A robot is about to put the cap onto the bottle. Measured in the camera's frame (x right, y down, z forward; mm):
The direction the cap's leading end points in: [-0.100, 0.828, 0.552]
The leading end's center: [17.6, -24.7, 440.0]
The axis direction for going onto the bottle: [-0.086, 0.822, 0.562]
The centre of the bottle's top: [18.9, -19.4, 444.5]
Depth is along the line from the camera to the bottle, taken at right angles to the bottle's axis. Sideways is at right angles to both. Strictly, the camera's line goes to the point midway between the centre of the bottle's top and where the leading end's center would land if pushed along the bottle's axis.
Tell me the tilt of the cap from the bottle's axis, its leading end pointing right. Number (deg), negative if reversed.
-1
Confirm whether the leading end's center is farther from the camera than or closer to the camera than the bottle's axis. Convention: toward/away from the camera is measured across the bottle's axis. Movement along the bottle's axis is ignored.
Closer
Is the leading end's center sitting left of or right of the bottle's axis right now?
Left
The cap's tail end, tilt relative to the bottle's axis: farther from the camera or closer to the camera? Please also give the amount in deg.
Farther, 1 degree
